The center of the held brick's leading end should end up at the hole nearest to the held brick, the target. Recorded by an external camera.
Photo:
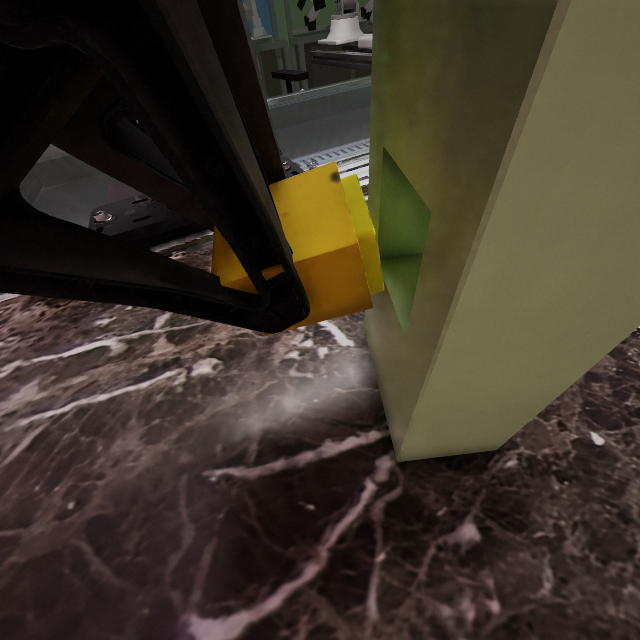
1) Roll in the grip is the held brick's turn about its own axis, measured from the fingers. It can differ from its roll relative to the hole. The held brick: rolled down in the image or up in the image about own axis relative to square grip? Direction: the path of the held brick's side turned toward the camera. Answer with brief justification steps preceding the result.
Across its leading end, its midline runs from (361, 205) to (381, 269)
Square in the fingers, that would run from (363, 212) to (380, 262)
So it's rolled about 13° down in the image
=> down

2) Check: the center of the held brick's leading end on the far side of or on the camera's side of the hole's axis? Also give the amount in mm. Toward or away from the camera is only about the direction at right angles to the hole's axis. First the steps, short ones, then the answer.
Leading end at (371, 234), hole at (394, 243)
Gap along the axis ≈ 4.3 mm
Pushed straight in, it lands at (385, 233)
Its miss has a component of 8.5 px away from the camera
Scale that way ≈ 0.9 px/mm
Offset = 8.5 / 0.9 = 9.4 mm
=> far side, 9.4 mm

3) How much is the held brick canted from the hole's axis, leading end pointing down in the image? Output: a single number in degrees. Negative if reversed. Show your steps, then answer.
Leading end at (371, 234)
30 mm back along its center line: (278, 263)
If it were straight, that would be at (272, 248)
The difference has a component of 15.7 px down in the image
At about 3.32 px/mm, that's 15.7 / 3.32 = 4.7 mm
Its tail end leans asin(4.7 / 30) = 9° that way, so its leading end points up in the image
=> -9

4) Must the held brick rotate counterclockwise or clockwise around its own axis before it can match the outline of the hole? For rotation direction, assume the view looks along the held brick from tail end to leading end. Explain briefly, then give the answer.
Across its leading end, its midline runs from (361, 205) to (381, 269)
Matched to the hole, that would run from (363, 213) to (380, 261)
So it's rolled about 14° clockwise
=> counterclockwise

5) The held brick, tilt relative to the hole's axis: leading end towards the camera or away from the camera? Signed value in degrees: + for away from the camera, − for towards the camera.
-7

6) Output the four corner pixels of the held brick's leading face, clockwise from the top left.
(355, 168), (377, 236), (385, 294), (367, 233)

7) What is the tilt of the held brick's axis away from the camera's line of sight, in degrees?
86 degrees

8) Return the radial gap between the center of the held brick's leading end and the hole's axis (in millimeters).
10.0 mm
